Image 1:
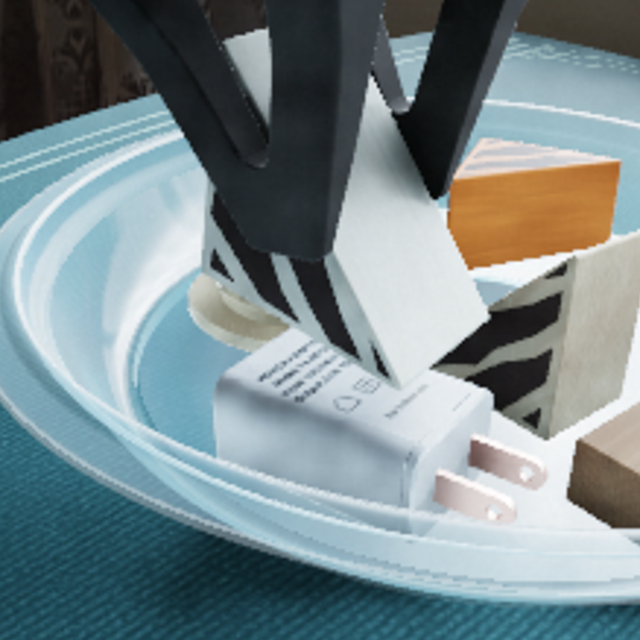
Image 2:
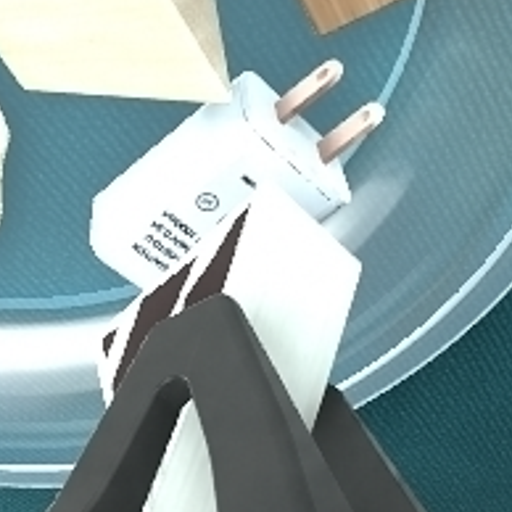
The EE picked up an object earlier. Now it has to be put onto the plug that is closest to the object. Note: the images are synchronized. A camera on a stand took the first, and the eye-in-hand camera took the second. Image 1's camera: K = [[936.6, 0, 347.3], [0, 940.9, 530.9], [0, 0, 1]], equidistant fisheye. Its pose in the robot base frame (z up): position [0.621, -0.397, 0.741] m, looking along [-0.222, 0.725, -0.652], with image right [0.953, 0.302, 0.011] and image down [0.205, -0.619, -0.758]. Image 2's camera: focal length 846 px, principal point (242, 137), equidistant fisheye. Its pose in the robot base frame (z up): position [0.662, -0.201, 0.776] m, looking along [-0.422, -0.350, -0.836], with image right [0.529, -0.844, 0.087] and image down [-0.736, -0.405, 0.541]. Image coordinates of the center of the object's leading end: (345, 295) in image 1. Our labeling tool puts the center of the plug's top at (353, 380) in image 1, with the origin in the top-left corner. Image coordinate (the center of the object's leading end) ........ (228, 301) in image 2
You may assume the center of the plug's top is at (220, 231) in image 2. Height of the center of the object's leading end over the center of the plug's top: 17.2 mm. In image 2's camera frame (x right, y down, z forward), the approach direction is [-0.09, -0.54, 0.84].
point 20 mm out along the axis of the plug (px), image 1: (354, 278)
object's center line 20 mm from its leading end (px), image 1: (365, 193)
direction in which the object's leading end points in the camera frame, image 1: [-0.16, 0.63, 0.76]
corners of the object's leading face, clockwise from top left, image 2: (89, 338), (268, 175), (361, 263), (195, 406)
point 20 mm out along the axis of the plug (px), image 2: (228, 305)
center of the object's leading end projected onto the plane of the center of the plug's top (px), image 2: (222, 238)
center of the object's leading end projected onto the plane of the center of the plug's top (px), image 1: (344, 382)
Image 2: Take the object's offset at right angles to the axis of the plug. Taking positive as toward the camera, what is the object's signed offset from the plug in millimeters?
-2 mm
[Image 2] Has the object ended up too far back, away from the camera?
Yes
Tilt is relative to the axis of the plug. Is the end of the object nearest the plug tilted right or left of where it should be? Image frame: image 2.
left
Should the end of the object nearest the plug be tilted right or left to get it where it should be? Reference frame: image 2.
right
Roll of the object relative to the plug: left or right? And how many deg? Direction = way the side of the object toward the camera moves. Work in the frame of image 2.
right, 3°
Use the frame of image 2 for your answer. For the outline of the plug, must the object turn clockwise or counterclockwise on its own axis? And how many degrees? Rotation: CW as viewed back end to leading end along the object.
counterclockwise, 3°
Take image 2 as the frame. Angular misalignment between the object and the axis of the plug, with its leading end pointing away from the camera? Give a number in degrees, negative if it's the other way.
5
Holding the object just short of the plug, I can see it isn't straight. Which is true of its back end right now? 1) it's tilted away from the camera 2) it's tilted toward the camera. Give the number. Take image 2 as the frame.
2
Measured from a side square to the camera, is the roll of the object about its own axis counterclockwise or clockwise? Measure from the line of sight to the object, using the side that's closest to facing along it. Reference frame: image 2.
counterclockwise
